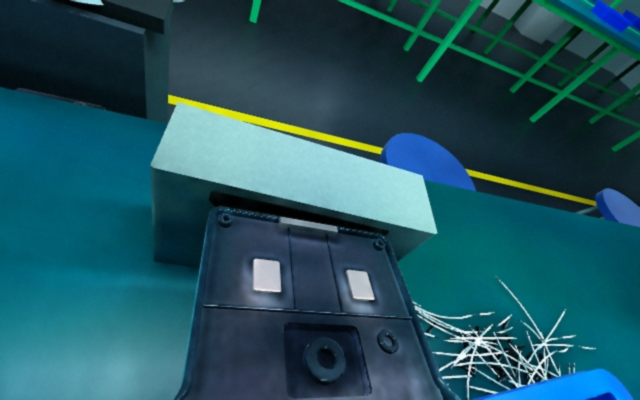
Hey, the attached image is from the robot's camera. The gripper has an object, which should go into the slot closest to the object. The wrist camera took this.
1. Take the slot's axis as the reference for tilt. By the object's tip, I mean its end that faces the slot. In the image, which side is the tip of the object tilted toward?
Left
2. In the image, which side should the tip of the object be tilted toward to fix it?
Right
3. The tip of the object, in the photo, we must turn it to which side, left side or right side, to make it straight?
right
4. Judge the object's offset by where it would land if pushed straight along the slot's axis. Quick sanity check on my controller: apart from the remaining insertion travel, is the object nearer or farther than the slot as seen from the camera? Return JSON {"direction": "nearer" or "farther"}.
{"direction": "farther"}
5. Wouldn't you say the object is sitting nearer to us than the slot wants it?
No
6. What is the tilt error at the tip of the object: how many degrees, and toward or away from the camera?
10.3° away from the camera
